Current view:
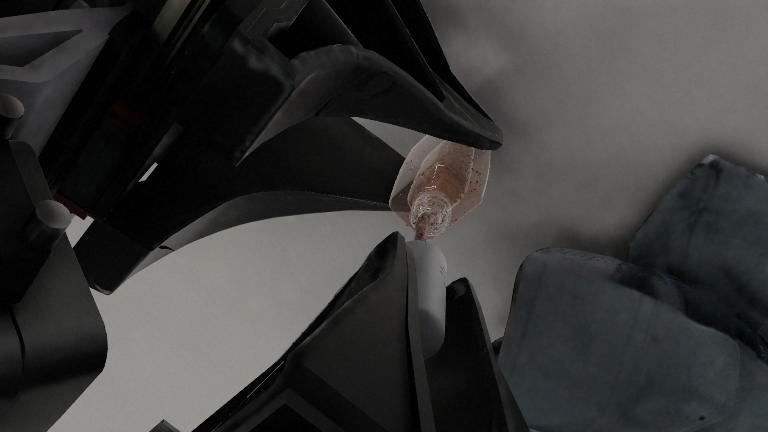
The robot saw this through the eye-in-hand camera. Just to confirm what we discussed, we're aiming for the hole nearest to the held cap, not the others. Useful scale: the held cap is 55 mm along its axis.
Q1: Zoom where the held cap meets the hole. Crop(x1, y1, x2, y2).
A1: crop(340, 190, 460, 310)
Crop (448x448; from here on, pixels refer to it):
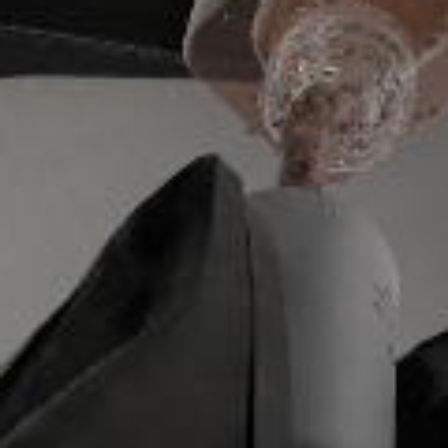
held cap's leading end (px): (309, 114)
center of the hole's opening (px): (331, 118)
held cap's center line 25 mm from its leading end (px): (293, 280)
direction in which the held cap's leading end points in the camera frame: [0.10, -0.44, 0.89]
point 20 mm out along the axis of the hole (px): (287, 272)
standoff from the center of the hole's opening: 0.003 m
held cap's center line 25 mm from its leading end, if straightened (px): (250, 315)
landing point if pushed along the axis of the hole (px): (315, 95)
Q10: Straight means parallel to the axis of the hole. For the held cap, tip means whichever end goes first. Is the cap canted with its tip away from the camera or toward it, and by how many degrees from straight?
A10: Tip away from the camera, 9°
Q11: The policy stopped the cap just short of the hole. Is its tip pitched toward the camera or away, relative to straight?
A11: Its tip is pitched away from the camera.
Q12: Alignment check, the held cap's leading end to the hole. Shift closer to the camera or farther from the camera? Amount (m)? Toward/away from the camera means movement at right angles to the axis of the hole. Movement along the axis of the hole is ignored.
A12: farther, 0.002 m
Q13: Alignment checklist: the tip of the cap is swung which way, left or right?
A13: left
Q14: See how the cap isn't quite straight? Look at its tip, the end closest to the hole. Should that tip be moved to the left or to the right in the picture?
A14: Right
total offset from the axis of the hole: 0.002 m
